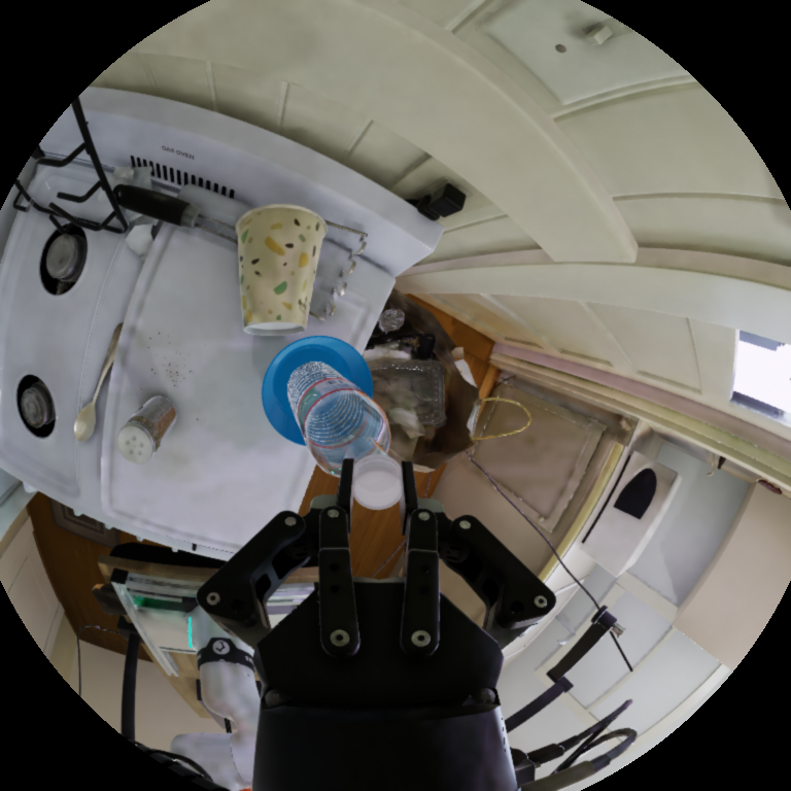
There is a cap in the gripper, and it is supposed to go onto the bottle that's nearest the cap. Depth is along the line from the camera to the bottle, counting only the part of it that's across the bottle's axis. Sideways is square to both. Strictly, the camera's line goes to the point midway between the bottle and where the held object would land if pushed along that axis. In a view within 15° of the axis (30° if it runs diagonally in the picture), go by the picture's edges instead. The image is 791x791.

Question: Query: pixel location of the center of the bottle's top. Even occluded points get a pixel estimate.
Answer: [371, 467]
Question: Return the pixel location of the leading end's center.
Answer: [377, 475]
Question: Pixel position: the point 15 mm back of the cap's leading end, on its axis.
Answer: [377, 491]
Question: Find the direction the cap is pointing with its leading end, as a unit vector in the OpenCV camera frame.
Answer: [-0.07, -0.32, 0.95]
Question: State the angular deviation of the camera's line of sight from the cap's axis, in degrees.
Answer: 33.7°
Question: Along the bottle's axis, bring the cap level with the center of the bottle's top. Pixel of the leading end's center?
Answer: [371, 468]
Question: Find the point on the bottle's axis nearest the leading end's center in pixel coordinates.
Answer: [376, 474]
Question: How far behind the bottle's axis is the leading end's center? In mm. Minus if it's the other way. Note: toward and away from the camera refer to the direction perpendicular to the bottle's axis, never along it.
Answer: 0.6
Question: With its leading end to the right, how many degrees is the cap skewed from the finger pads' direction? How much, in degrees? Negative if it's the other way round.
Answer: -0.4
